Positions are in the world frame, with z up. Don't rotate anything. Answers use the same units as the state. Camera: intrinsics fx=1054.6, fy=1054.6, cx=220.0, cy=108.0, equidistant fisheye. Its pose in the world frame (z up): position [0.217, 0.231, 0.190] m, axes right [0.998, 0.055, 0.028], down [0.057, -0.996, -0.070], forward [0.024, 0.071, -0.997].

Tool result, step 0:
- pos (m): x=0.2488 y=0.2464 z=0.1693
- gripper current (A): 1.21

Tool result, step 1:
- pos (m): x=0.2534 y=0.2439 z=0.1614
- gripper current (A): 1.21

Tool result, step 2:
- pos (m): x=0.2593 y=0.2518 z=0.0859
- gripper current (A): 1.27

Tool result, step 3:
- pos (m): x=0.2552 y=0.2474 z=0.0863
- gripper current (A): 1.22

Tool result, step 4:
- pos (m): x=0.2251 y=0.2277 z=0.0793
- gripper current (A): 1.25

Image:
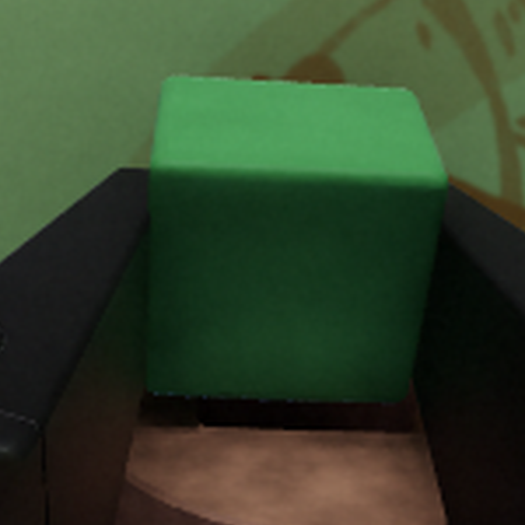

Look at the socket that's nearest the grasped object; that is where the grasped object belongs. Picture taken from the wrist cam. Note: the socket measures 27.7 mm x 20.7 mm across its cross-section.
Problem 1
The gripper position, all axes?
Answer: x=0.2251 y=0.2277 z=0.0793

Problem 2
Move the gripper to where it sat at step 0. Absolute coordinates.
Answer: x=0.2488 y=0.2464 z=0.1693

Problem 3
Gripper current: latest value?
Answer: 1.25 A
